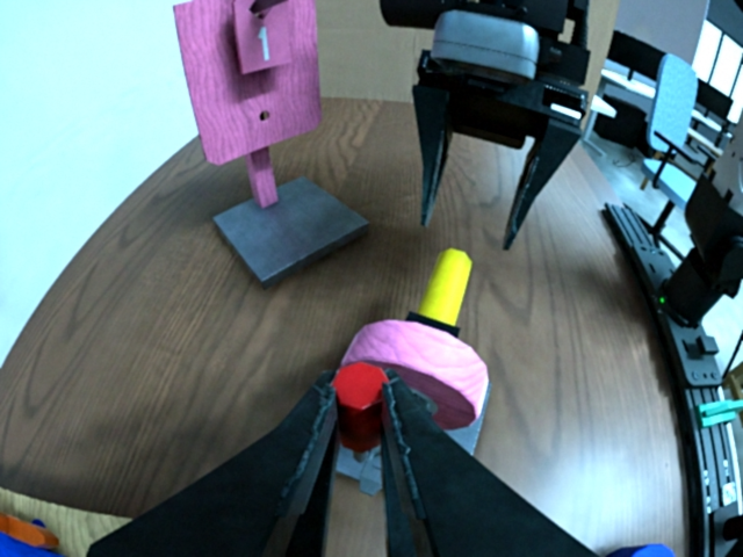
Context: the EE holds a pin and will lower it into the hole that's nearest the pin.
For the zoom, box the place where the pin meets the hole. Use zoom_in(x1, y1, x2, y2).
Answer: zoom_in(290, 370, 410, 490)
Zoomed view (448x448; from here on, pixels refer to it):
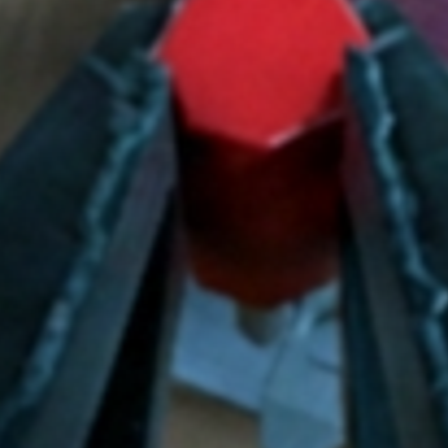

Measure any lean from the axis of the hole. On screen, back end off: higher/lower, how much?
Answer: Higher, 10.8°

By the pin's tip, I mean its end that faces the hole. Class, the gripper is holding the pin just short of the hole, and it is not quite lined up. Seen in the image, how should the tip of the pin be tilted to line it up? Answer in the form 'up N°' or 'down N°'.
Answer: up 10.8°

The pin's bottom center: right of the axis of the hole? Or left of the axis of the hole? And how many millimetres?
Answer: 8.7 mm left

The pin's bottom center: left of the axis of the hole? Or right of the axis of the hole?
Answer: Left

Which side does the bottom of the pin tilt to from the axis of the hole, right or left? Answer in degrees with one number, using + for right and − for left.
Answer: -0.5

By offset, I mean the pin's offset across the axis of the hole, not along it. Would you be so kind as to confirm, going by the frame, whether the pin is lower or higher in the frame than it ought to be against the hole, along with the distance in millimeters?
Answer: Lower, 1.9 mm

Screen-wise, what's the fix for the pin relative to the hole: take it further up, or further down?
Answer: Take it further up on the screen.
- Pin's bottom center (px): [261, 338]
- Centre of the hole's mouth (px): [339, 335]
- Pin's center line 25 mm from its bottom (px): [262, 243]
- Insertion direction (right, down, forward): [-0.02, 0.67, 0.75]
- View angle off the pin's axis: 20.8°
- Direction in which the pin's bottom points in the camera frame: [-0.03, 0.79, 0.61]

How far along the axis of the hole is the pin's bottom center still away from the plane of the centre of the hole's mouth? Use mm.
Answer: Can't tell exactly from nearly end-on: roughly 3 to 19 mm. A side view would settle it.
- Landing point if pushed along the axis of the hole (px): [262, 350]
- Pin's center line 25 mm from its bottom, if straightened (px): [259, 291]
